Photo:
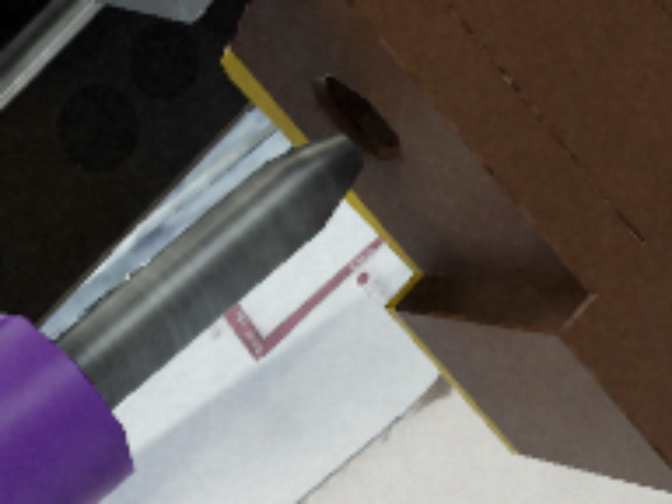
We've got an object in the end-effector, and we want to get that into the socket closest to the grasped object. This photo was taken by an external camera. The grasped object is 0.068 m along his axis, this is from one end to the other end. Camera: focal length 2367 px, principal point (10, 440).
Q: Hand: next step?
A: Swing the object's tail end 6° right and 4° away from the camera, pivoting on its leading end. Shift the object 1.2 mm left and 3.3 mm toward the camera. Then slide it straight in.
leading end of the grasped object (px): (349, 148)
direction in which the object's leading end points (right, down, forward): [0.74, -0.63, 0.21]
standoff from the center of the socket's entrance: 1.1 mm
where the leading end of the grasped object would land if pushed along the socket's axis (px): (358, 138)
